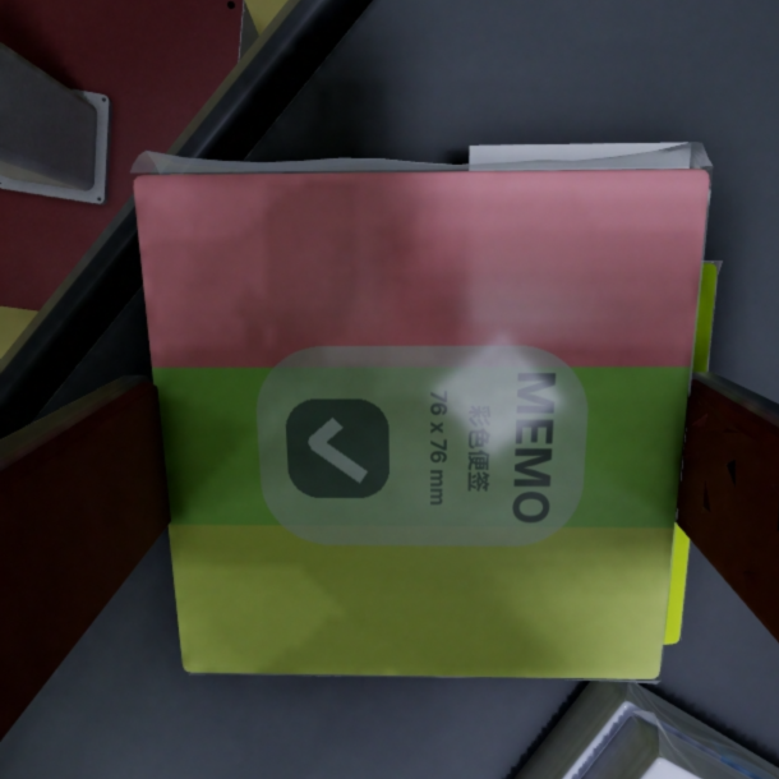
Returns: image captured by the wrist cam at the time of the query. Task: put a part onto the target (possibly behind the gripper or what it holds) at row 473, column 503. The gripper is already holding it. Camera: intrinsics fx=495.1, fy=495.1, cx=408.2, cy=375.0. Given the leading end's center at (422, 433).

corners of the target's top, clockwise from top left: (277, 258), (724, 259), (685, 646), (297, 673)
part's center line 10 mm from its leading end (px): (422, 453)
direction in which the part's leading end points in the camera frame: [0.03, -0.18, 0.98]
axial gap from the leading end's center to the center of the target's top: 6.5 mm
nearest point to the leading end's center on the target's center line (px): (513, 487)
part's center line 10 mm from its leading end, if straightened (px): (430, 452)
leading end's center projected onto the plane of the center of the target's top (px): (418, 422)
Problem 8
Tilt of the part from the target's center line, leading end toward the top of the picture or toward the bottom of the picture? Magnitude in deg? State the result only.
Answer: up, 1°
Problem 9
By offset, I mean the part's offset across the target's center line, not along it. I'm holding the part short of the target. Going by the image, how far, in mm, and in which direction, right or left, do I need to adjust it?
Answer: 16.1 mm, right
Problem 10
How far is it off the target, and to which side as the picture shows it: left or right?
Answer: 16.1 mm to the left
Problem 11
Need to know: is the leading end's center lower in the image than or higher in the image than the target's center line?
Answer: higher
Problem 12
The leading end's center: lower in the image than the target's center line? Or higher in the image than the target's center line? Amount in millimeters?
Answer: higher, 10.2 mm
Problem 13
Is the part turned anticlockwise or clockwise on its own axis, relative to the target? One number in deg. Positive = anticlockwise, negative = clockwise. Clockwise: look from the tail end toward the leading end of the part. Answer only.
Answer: 0
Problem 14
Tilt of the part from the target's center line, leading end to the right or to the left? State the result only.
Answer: right
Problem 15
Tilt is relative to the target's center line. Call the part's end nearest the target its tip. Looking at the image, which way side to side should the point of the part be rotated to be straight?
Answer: Left
